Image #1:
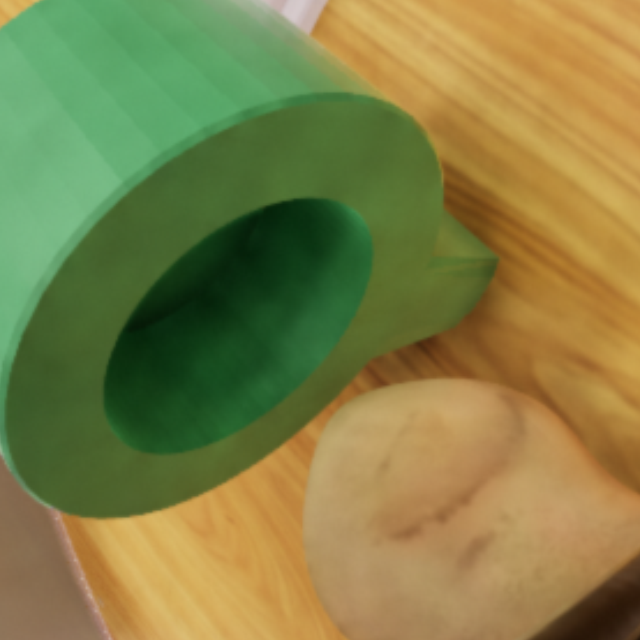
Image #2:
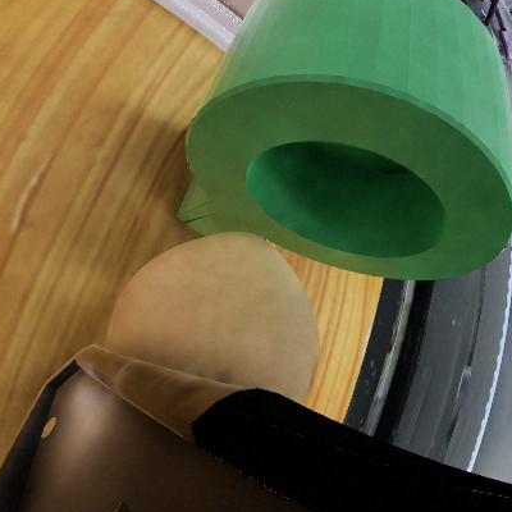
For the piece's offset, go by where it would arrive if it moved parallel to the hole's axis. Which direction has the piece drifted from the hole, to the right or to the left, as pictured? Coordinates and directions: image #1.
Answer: It has drifted to the right.
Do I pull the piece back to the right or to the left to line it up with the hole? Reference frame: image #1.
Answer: left
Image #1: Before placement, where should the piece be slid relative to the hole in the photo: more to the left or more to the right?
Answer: It should be slid more to the left.
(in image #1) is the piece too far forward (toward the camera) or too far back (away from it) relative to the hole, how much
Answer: too far back, 12.7 mm
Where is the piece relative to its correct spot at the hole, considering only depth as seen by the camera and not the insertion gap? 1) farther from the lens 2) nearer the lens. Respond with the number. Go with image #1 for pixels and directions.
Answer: 1
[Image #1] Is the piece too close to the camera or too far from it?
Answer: Too far
